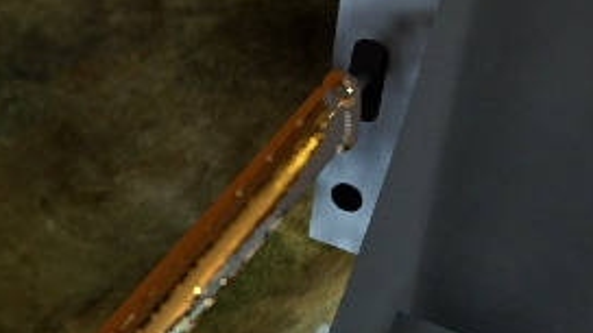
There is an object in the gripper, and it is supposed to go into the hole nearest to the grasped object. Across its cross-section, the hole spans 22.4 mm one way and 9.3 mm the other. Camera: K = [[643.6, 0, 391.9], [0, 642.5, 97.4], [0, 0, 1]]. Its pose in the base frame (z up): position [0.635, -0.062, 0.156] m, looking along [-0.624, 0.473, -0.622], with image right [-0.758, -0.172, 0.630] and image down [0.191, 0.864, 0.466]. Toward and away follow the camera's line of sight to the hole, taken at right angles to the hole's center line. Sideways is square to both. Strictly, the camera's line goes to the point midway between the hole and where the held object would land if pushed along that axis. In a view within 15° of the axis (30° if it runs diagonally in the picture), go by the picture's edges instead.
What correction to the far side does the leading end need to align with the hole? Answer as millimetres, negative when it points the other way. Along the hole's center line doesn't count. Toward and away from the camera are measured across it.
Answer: 0
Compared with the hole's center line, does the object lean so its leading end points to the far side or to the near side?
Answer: near side
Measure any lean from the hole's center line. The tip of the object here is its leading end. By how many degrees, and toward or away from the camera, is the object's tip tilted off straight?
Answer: 14 degrees, toward the camera.
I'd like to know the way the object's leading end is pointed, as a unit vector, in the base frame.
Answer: [-0.88, -0.21, -0.44]
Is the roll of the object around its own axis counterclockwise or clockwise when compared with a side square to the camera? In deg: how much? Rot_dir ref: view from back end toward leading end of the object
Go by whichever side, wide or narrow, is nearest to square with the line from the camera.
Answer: 30° counterclockwise
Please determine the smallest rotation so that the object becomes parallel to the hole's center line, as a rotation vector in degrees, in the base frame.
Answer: [7, -6, -10]
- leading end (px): [348, 102]
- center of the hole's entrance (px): [365, 81]
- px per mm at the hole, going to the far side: 3.5
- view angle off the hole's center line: 31°
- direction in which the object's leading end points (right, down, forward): [0.43, -0.55, 0.72]
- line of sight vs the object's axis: 47°
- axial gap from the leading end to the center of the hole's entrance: 12 mm
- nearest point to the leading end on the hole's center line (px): [347, 102]
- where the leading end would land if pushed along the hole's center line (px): [366, 81]
